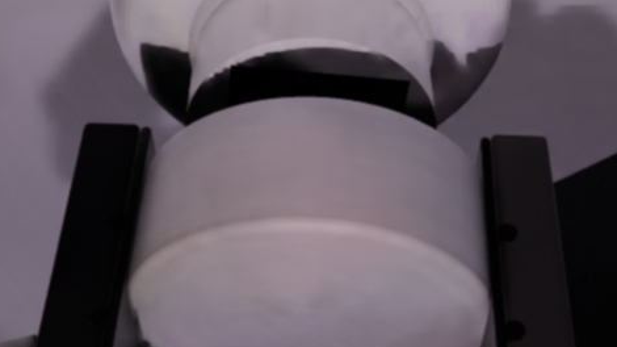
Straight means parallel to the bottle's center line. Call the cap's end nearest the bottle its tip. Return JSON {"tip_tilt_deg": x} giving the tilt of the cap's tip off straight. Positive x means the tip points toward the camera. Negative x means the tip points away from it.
{"tip_tilt_deg": 6}
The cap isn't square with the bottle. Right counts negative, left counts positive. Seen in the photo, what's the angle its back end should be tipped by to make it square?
-2°
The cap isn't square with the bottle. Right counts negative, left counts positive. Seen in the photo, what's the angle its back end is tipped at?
2°
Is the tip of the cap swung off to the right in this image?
Yes.
